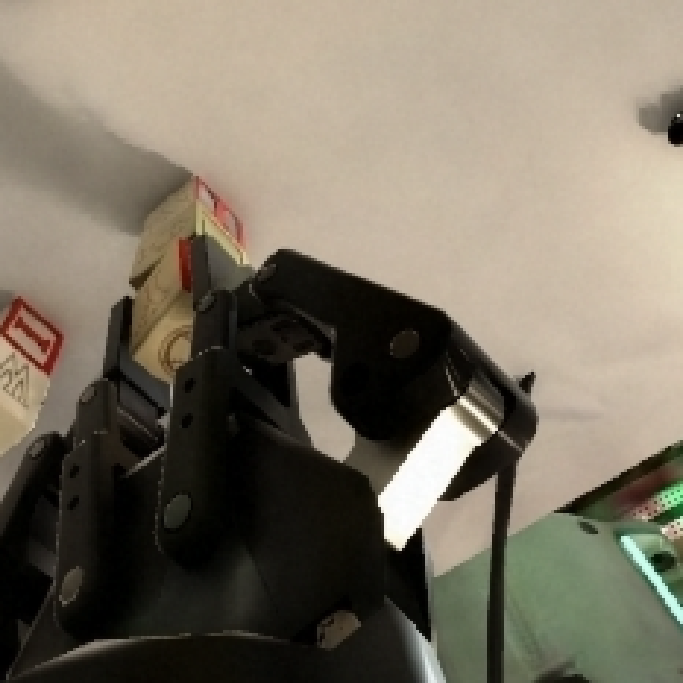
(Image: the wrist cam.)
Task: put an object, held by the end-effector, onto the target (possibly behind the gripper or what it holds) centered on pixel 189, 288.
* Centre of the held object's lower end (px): (190, 290)
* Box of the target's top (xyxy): [126, 230, 253, 342]
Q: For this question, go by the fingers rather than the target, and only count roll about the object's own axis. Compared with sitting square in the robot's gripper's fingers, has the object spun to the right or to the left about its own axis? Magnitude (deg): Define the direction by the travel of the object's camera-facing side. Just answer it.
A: 14° left
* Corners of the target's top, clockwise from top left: (126, 283), (195, 230), (253, 292), (183, 342)
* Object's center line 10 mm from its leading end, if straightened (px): (189, 306)
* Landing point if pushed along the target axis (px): (190, 287)
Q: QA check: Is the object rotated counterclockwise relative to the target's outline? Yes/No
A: Yes
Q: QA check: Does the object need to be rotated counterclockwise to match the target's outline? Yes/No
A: No
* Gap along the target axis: 2.3 mm
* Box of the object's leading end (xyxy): [128, 235, 252, 341]
